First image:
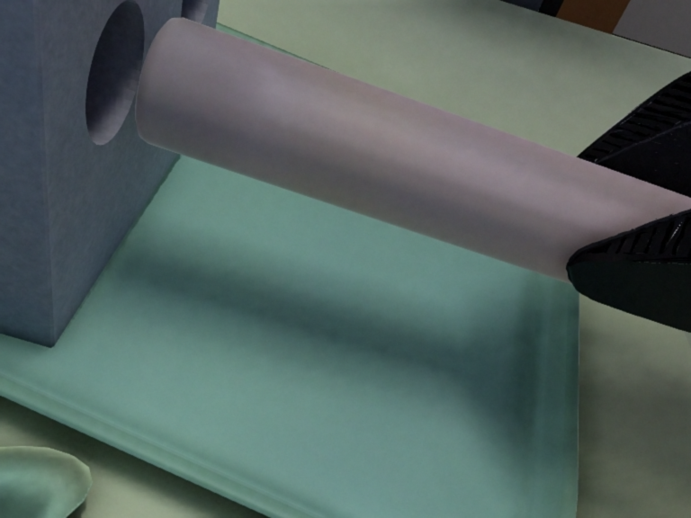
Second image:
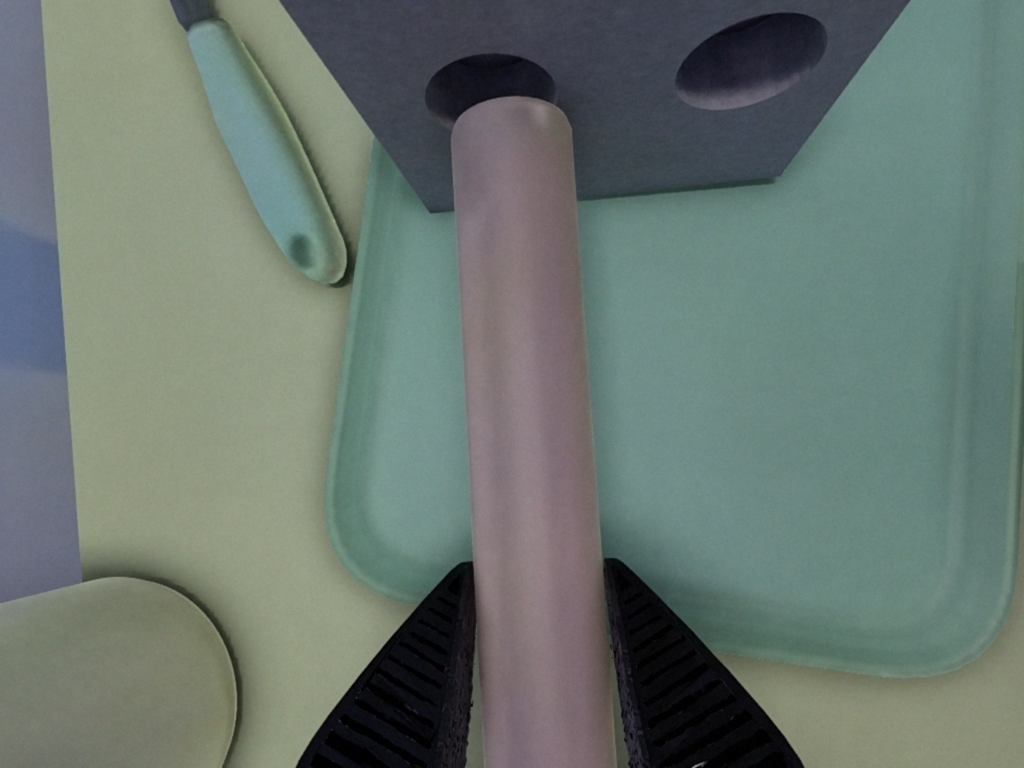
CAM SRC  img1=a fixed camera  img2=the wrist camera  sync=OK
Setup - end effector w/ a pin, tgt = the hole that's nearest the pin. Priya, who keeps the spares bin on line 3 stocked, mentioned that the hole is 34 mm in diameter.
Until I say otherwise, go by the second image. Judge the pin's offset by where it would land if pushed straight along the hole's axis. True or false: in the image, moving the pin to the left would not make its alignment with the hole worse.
True

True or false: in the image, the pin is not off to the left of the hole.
True

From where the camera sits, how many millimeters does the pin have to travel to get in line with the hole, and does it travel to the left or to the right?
4.5 mm, to the left
